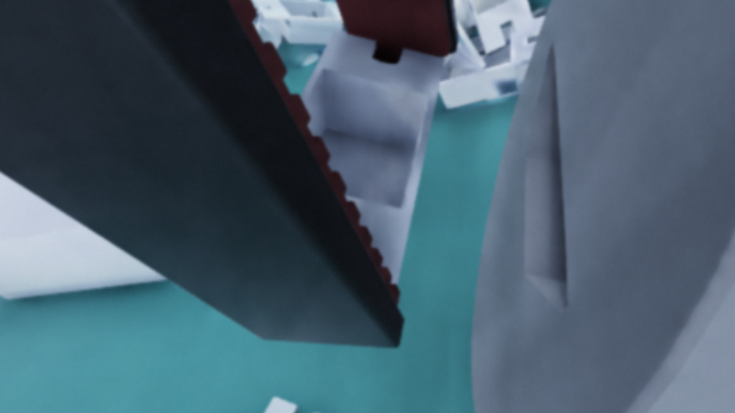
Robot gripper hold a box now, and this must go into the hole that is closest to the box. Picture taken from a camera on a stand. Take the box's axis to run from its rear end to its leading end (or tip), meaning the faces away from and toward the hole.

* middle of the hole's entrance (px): [540, 175]
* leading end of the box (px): [420, 176]
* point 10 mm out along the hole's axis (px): [484, 165]
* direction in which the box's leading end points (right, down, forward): [0.98, 0.20, -0.01]
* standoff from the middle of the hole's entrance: 20.6 mm
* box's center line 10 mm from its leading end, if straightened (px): [369, 166]
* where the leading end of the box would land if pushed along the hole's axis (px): [527, 196]
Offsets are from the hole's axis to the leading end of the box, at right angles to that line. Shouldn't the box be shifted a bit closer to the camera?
Yes
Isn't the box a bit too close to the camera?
No
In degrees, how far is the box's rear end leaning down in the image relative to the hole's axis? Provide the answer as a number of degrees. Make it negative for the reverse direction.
-1
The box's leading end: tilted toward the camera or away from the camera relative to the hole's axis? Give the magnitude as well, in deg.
1 degree away
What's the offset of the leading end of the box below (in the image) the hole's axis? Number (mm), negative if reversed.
3.9
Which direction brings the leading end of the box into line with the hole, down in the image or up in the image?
up
